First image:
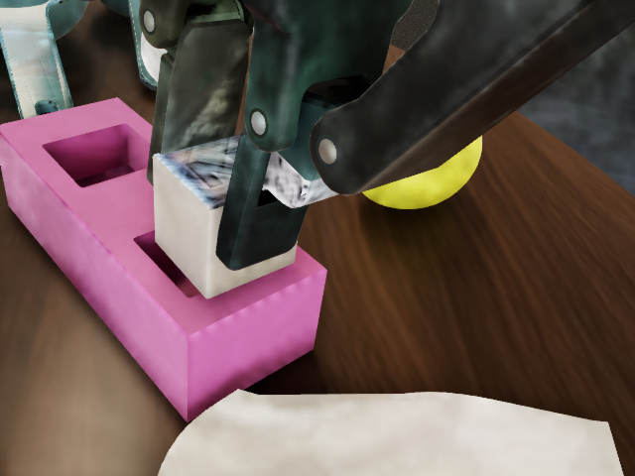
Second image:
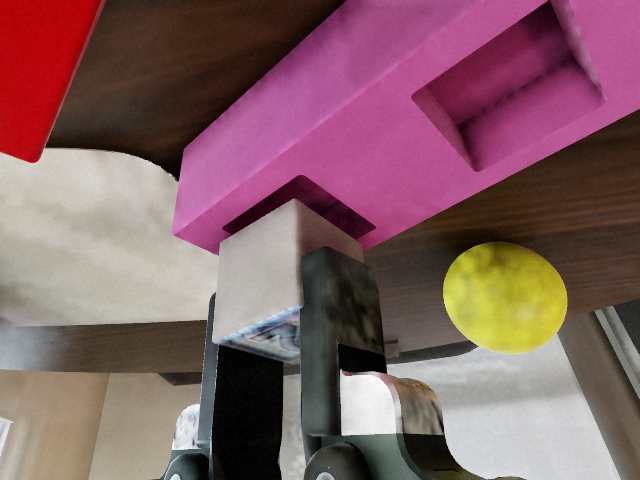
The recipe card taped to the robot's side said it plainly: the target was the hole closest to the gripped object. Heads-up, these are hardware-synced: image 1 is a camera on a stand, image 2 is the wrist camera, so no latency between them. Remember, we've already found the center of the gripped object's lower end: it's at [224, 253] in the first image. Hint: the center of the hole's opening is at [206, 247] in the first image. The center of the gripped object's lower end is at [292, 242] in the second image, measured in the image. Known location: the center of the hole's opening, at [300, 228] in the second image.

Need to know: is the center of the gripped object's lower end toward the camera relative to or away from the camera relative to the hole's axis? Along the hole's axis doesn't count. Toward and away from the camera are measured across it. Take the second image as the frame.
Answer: Away

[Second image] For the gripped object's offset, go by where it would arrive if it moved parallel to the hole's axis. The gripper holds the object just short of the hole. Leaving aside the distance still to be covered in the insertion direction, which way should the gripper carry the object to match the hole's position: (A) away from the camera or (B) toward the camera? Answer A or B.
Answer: B

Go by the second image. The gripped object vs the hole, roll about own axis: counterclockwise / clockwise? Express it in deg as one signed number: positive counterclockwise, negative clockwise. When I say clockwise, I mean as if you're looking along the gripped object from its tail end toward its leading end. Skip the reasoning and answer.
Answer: -2

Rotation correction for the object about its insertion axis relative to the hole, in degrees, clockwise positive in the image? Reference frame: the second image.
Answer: -2
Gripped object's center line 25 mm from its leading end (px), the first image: [230, 176]
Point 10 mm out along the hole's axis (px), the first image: [207, 218]
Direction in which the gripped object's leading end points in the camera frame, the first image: [-0.14, 0.78, 0.61]
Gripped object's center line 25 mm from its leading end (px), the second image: [297, 327]
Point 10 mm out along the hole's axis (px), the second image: [302, 259]
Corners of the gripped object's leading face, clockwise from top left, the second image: [218, 241], [293, 195], [362, 242], [291, 277]
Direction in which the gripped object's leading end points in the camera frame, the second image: [-0.08, -0.82, 0.56]
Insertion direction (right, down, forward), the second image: [-0.08, -0.82, 0.57]
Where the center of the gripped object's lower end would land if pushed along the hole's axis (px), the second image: [292, 239]
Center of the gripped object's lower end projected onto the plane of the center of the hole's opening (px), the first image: [224, 255]

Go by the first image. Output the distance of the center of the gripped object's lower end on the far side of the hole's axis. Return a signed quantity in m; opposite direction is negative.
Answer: -0.0030
